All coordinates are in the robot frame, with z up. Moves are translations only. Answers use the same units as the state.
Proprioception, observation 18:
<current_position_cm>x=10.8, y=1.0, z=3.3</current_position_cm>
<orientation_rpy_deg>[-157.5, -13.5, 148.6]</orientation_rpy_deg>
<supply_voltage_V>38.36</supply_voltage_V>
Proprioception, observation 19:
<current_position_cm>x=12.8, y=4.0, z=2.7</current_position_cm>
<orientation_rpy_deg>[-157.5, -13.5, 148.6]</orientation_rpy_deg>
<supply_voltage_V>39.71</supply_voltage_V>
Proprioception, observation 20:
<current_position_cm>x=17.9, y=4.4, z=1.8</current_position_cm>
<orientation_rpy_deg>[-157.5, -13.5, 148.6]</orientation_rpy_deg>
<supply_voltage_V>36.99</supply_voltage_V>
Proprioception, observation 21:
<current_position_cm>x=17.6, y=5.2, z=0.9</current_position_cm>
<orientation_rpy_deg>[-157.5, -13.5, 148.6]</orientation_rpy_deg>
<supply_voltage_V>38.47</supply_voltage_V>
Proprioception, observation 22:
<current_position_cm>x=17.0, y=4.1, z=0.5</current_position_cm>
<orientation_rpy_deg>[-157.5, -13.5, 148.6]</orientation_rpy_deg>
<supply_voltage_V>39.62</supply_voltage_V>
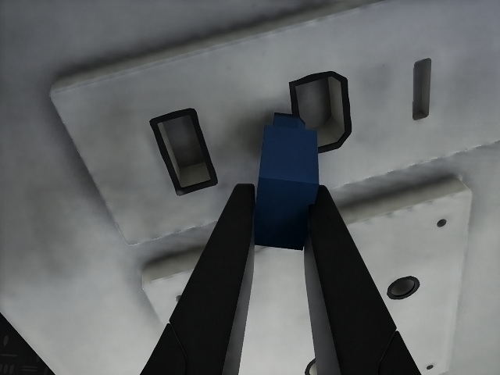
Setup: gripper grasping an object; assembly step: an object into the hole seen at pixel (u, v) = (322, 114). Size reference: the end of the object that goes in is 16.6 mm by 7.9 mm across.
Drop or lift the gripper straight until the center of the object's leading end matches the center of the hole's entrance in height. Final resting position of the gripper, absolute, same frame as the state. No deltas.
x=17.0, y=4.1, z=0.2
